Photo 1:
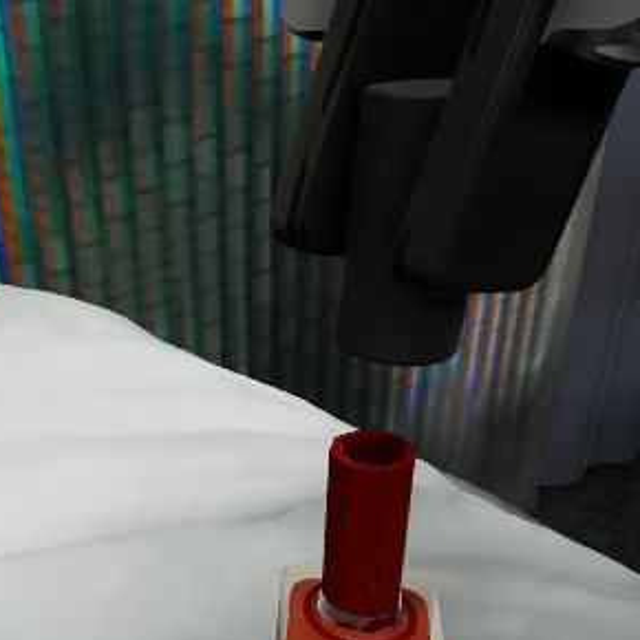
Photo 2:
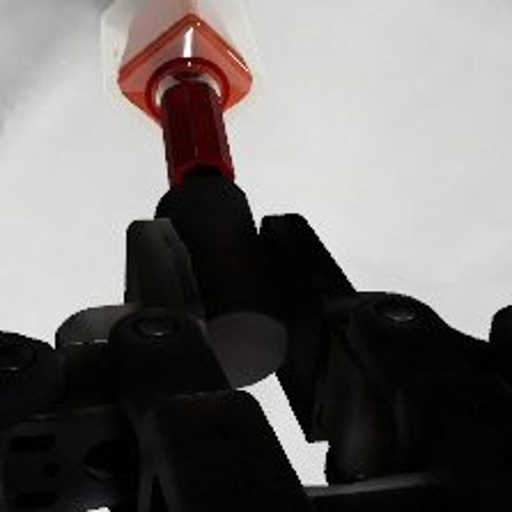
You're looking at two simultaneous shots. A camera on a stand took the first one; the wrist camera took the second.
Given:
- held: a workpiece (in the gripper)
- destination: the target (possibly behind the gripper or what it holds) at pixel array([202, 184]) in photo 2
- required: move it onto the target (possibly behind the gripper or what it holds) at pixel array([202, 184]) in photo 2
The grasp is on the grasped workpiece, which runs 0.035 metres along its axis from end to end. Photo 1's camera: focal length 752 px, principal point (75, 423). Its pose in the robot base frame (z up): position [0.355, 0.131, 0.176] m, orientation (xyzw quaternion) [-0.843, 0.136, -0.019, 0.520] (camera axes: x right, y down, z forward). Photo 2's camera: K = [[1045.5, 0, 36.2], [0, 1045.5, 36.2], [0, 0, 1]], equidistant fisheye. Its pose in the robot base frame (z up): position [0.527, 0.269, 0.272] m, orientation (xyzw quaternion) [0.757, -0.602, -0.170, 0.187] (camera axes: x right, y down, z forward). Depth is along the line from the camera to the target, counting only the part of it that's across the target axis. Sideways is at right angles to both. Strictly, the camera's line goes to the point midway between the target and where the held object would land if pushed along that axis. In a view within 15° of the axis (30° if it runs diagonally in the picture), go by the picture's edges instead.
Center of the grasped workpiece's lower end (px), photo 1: (394, 343)
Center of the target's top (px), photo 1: (372, 449)
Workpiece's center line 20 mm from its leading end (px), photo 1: (417, 204)
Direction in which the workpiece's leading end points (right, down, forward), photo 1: [0.06, 0.87, 0.49]
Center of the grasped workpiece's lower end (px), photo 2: (201, 214)
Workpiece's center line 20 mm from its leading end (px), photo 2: (220, 289)
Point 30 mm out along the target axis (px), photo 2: (219, 293)
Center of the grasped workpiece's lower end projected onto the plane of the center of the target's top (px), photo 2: (193, 162)
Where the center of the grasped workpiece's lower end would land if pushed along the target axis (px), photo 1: (386, 433)

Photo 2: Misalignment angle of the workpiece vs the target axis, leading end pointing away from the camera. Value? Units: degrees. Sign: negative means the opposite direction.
1.2

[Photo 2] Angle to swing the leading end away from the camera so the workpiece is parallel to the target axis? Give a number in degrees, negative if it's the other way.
-1.2

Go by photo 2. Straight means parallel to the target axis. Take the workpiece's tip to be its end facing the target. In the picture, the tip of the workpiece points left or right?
left

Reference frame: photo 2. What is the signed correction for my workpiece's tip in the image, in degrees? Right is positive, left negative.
3.3°

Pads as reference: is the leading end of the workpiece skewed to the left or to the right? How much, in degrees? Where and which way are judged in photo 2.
0.4° right

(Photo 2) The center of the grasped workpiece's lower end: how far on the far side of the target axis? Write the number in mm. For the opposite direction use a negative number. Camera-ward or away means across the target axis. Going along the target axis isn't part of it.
-5

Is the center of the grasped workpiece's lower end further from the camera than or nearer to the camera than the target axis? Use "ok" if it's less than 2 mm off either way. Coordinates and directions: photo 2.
Nearer

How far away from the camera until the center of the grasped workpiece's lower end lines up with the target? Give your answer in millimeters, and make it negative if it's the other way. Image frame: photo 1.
-5
